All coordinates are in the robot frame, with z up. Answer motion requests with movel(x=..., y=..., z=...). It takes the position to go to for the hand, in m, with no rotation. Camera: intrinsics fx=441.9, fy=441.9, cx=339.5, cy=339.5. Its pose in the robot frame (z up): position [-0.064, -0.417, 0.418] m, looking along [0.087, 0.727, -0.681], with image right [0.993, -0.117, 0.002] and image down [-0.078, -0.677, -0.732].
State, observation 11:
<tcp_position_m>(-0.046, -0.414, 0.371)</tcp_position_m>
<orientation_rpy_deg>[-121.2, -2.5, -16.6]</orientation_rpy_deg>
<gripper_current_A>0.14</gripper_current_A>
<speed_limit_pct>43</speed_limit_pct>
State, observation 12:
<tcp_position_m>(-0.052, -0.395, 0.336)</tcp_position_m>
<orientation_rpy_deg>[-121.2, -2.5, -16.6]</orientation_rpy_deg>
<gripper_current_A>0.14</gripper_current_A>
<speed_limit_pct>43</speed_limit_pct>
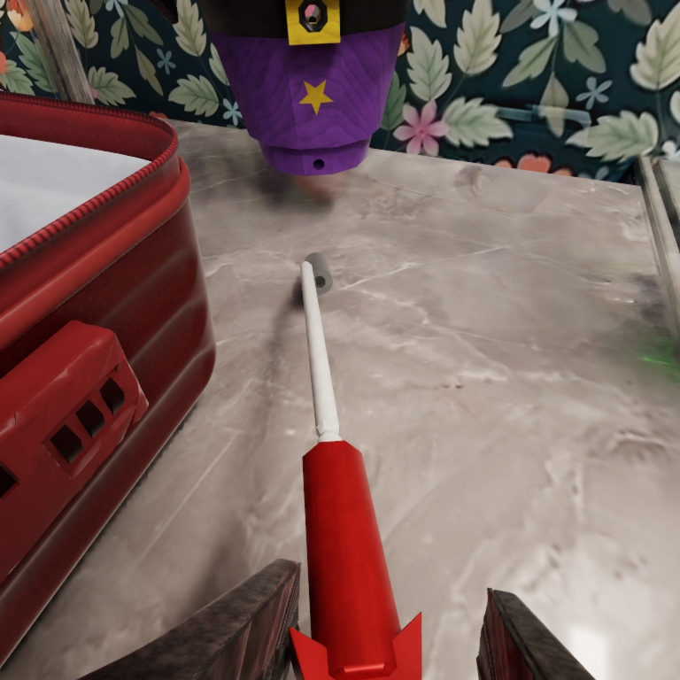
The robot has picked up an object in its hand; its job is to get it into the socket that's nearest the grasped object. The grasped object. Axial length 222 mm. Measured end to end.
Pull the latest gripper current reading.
0.14 A
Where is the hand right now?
(-0.052, -0.395, 0.336)
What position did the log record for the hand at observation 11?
(-0.046, -0.414, 0.371)
